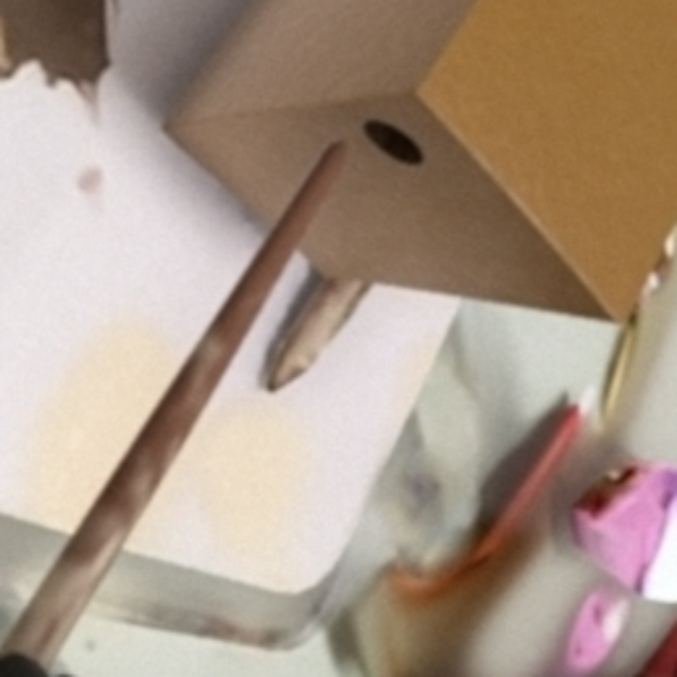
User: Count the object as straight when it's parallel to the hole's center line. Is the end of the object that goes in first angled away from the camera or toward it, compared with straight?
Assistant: away
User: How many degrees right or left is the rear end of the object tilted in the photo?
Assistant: 2.6° right.
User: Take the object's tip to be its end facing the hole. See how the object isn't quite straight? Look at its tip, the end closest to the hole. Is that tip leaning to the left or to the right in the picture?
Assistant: Left
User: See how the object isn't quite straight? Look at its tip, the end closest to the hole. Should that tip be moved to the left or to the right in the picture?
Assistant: Right
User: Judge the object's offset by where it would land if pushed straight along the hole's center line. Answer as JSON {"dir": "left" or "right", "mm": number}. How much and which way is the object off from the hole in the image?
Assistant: {"dir": "left", "mm": 5}
